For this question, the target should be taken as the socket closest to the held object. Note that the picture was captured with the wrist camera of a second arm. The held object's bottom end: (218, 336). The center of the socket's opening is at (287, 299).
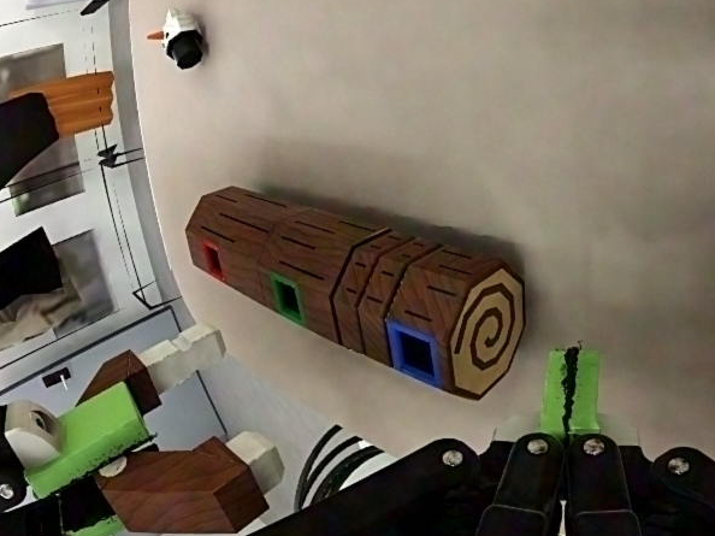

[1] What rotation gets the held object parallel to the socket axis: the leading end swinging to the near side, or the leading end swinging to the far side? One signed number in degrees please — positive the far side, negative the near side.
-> 0

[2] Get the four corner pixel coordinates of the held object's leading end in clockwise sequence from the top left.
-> (209, 321), (220, 329), (228, 352), (216, 343)

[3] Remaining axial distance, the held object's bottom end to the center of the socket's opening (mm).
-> 34.2 mm

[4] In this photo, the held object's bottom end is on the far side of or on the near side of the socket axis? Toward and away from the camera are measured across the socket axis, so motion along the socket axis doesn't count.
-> Far side

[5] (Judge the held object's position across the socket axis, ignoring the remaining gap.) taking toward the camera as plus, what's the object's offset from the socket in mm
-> -2.1 mm

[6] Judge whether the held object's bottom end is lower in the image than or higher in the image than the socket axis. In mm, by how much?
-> Lower, 0.3 mm

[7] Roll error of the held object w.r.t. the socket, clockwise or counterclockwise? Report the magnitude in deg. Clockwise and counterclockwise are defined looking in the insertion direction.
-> Counterclockwise, 1°

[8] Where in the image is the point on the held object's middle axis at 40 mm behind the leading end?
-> (132, 383)

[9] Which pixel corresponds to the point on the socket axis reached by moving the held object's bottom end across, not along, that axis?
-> (219, 335)
